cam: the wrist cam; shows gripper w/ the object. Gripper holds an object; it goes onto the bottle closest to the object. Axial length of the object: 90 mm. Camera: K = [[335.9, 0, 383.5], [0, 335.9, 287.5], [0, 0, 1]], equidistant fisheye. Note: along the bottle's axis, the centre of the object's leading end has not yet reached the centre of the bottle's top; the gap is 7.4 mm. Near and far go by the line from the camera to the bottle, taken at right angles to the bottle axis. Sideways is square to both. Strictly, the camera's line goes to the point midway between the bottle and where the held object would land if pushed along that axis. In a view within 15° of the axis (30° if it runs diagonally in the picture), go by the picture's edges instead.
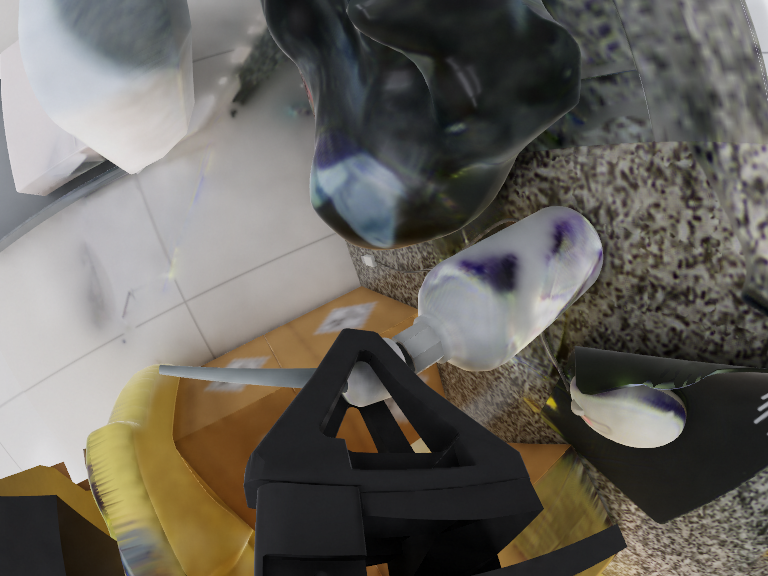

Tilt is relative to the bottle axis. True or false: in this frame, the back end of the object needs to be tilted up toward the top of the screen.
False

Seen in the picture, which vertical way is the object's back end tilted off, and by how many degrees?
Up, 12°

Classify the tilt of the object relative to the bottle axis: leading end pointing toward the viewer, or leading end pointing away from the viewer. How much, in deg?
17° away
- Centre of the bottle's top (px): (403, 357)
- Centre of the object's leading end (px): (389, 366)
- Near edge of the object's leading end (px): (405, 359)
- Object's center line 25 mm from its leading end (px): (336, 381)
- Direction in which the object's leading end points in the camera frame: [0.82, -0.11, 0.57]
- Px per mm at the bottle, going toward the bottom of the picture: 2.3
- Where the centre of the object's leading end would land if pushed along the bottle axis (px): (403, 357)
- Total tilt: 21°
